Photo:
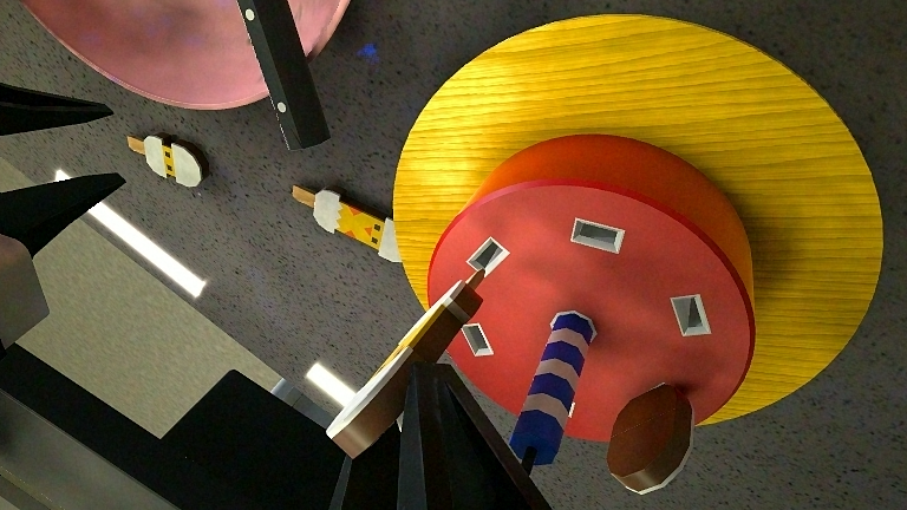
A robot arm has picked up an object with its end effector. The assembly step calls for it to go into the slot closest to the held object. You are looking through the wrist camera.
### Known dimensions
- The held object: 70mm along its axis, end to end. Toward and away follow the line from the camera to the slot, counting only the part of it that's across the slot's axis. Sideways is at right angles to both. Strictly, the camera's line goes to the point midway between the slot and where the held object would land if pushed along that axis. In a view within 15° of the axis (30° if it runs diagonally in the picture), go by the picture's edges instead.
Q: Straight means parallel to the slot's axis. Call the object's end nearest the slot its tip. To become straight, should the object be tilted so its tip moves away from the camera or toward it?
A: It should be tilted so its tip moves toward the camera.
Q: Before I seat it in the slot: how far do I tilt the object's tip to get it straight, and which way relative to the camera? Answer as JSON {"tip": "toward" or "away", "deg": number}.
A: {"tip": "toward", "deg": 2}
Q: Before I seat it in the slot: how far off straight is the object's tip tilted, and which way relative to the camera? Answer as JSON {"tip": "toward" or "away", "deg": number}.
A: {"tip": "away", "deg": 2}
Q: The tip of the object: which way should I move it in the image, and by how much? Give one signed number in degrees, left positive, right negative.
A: 4°
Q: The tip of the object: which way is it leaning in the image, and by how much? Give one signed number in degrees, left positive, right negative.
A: -4°
